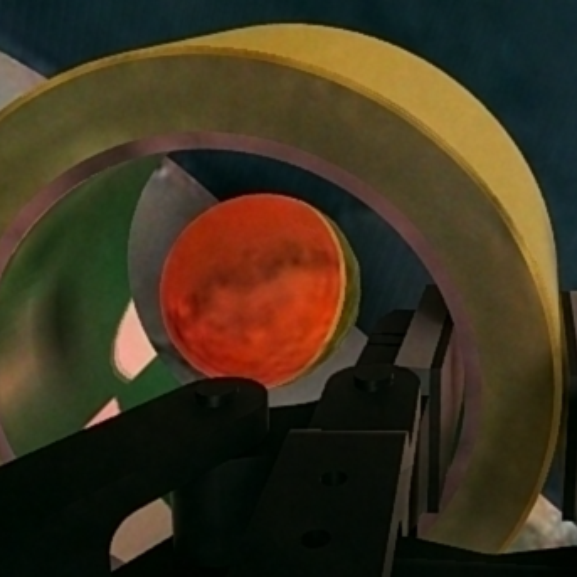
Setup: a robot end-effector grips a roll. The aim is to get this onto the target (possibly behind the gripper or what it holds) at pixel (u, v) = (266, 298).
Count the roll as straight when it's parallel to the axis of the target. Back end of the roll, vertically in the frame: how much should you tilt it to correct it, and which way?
16°, up
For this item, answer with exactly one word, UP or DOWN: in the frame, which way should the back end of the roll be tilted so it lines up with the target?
UP
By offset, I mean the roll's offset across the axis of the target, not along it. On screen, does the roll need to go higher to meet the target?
No
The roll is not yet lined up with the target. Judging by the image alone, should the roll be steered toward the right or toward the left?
Toward the left
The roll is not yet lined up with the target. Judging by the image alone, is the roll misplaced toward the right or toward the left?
Toward the right
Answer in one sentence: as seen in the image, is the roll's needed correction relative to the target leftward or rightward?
Its needed correction is leftward.
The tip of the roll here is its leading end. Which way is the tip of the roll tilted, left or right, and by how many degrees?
Right, 19 degrees
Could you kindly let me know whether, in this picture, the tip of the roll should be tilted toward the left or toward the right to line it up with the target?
The tip should be tilted toward the left.
